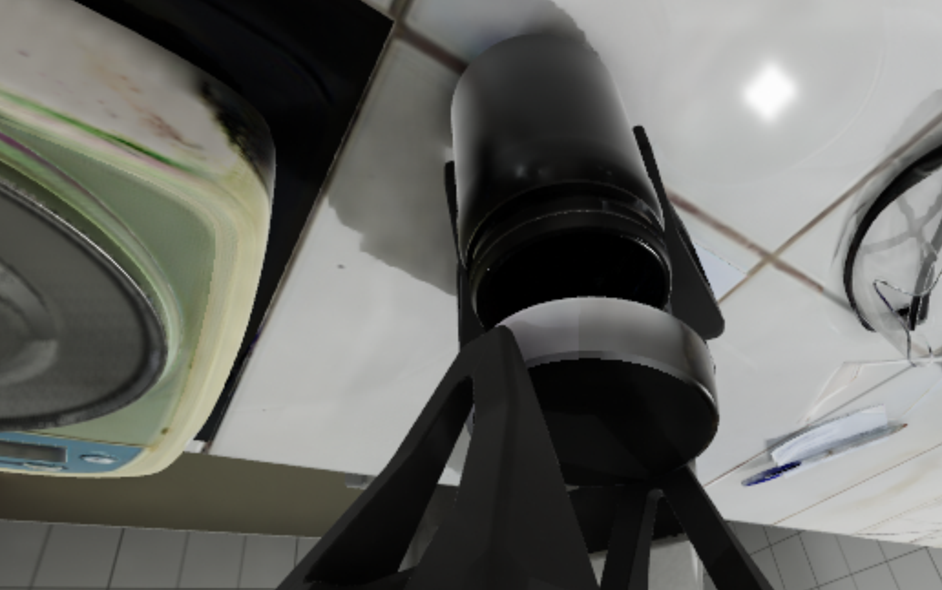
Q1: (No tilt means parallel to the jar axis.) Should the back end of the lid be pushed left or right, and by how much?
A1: Right, 10°
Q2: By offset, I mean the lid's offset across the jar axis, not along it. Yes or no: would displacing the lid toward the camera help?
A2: Yes
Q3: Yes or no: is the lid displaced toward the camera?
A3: No
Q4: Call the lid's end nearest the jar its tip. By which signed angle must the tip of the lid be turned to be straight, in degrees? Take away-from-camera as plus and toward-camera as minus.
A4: -5°
